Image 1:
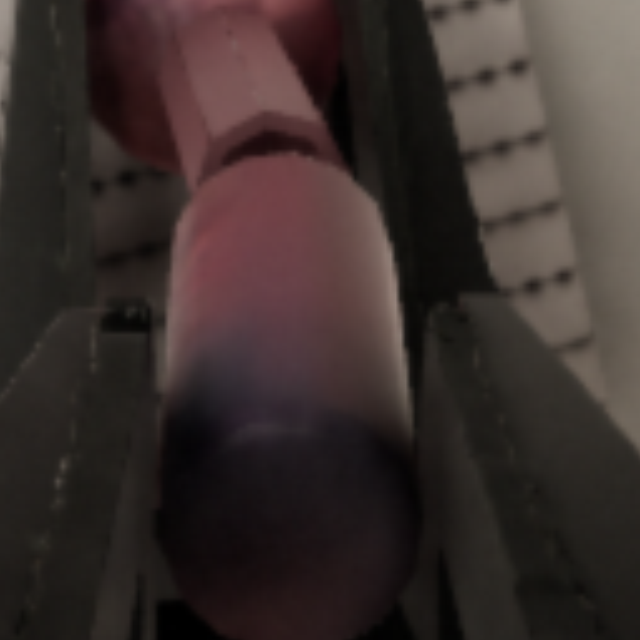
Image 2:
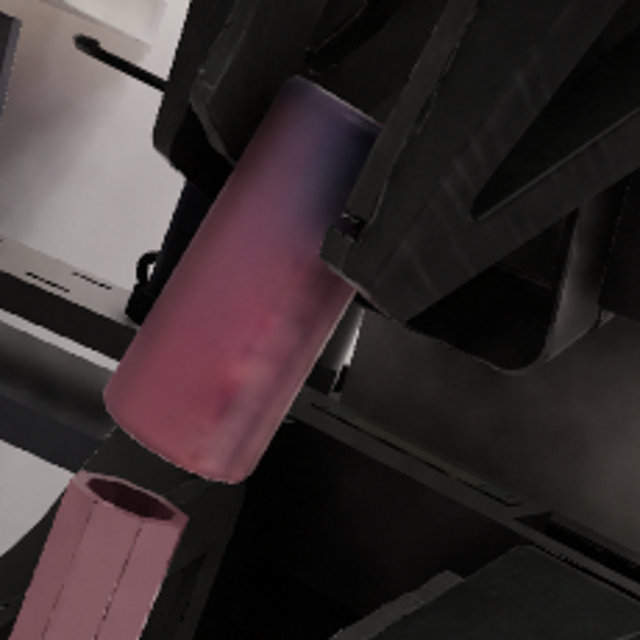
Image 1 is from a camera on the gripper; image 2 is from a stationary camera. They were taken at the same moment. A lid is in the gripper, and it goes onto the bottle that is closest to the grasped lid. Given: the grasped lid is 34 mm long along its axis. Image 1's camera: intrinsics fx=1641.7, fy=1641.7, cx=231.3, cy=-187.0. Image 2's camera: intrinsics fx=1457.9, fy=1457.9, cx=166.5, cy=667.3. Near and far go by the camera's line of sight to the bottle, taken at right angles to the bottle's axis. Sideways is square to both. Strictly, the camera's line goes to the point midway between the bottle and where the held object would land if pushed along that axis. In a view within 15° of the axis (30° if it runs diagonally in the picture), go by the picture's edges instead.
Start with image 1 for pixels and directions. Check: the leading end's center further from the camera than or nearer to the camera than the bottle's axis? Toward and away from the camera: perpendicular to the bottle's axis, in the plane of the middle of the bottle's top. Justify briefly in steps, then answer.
Image 1: leading end at [281, 254], bottle at [273, 188]
Image 2: leading end at [173, 440], bottle at [130, 498]
Let g be the gap along the axis, d the offset away from image 1's camera, and s the offset to the right in image 1
s ≈ -1.4 mm
In image 1 it looks 4.5 mm out along the axis: 0.4 g + 0.92 d + 0.01 s = 4.5
In image 2 it looks 6.6 mm out along the axis: 0.97 g + 0.25 d + 0.05 s = 6.6
Solving: g = 6.3 mm, d = 2.2 mm
Answer: further
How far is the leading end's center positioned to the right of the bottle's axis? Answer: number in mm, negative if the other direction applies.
-1.4
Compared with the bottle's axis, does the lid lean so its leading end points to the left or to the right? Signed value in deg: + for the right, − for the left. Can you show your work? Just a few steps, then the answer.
Leading end at [281, 254]
30 mm back along its center line: [289, 500]
If it were straight, that would be at [373, 480]
The difference has a component of 85.4 px to the left
At about 18.28 px/mm, that's 85.4 / 18.28 = 4.7 mm
Its back end leans asin(4.7 / 30) = 9° that way, so its leading end points to the right
Answer: 9
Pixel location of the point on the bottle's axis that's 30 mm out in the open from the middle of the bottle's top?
[358, 380]
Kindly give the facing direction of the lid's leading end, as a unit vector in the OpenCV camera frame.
[0.01, -0.19, 0.98]
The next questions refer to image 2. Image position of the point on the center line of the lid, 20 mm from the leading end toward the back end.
[281, 254]
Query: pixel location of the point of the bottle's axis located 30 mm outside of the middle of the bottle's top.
[249, 192]
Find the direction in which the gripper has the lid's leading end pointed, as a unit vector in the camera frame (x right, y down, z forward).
[-0.49, 0.78, 0.38]
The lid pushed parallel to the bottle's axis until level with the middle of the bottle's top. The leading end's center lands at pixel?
[149, 500]
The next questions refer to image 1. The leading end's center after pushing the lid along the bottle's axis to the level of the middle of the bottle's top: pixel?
[266, 220]
